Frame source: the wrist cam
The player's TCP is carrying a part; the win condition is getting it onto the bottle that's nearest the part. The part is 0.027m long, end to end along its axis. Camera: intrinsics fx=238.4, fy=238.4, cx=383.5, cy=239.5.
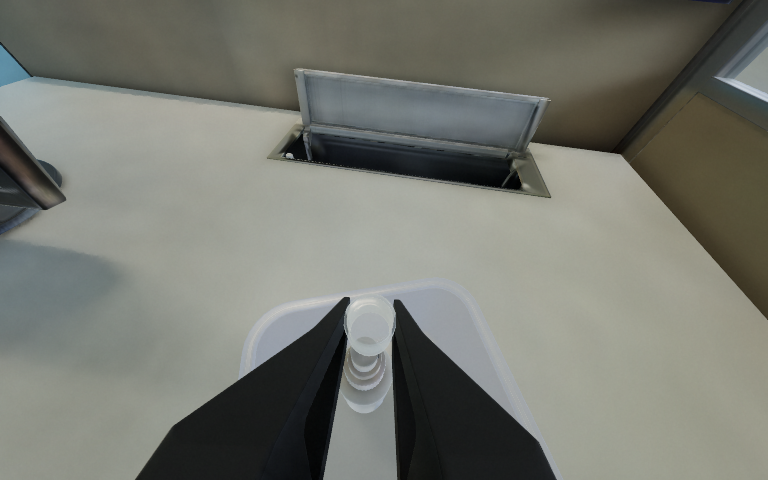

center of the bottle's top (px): [364, 350]
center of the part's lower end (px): [370, 332]
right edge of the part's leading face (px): [391, 331]
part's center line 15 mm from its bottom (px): [370, 325]
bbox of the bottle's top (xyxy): [350, 336, 378, 366]
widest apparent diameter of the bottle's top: 30 px
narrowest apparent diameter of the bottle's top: 28 px
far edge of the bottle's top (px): [364, 335]
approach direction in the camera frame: [-0.06, 0.63, 0.77]
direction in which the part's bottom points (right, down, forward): [-0.05, 0.54, 0.84]
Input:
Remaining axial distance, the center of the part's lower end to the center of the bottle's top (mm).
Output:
Unclear when looking along the axis: roughly 0 to 8 mm. A look from the side would settle it.
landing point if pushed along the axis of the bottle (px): [370, 333]
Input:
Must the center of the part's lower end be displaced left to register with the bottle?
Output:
yes
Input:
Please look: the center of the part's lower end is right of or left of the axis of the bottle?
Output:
right
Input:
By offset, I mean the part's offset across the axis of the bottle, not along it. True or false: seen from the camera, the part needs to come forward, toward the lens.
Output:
True
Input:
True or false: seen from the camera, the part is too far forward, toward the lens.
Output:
False
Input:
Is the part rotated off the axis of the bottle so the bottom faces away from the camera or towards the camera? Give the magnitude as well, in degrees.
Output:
7° away
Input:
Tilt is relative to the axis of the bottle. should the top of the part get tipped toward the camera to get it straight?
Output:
no
